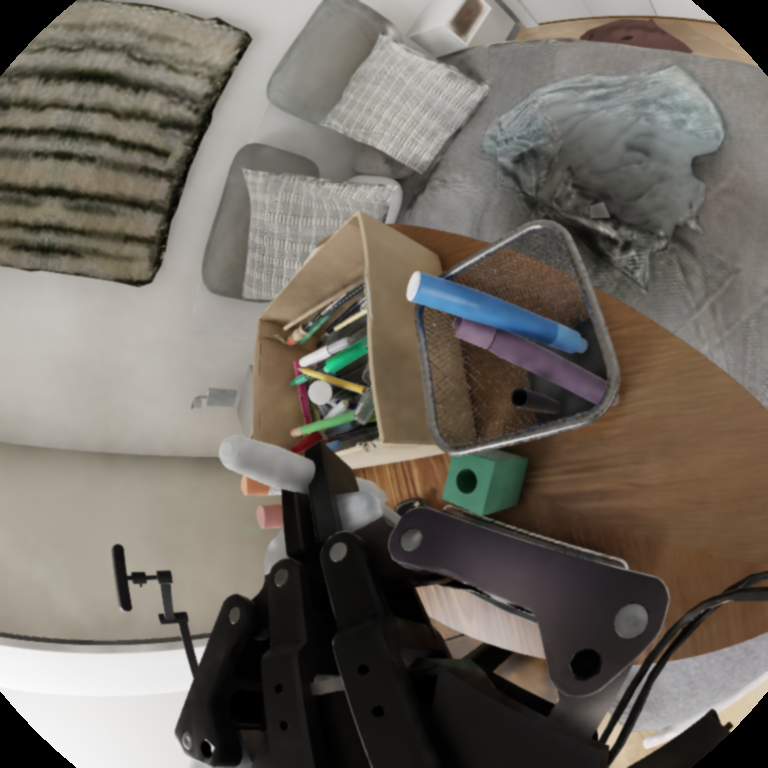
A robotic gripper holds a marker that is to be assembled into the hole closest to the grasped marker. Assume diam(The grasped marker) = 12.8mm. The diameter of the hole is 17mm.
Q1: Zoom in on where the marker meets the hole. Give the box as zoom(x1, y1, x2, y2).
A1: zoom(340, 430, 490, 580)
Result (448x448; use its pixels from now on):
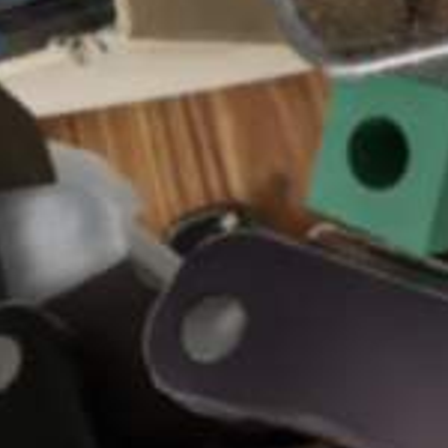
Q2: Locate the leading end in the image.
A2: (137, 207)
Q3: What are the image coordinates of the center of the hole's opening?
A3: (377, 153)
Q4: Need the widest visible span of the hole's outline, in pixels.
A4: 75 px
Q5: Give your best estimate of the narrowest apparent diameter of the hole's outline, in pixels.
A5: 61 px
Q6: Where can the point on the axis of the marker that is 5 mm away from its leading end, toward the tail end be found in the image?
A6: (127, 204)
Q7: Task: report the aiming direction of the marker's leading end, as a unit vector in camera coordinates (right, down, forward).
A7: [0.35, 0.40, 0.85]
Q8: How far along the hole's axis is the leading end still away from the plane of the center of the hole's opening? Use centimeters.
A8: 7.2 cm
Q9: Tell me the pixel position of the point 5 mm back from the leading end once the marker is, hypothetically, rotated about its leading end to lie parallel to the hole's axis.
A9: (115, 209)
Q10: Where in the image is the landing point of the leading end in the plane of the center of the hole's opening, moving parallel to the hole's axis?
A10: (376, 174)
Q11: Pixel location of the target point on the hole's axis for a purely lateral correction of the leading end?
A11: (138, 180)
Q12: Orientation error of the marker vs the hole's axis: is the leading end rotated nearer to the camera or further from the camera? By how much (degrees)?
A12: further, 28.8°
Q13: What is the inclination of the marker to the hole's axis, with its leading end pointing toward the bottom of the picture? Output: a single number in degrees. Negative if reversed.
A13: +7.9
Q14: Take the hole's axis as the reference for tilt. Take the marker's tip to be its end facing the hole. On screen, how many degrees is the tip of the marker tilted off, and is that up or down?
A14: 7.9°, down
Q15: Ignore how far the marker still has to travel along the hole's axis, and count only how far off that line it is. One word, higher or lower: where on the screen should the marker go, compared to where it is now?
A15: higher
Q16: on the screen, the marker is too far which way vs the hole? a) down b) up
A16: a
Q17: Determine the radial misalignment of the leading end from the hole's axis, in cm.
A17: 0.5 cm
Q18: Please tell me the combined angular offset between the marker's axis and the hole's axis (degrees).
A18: 29.8°
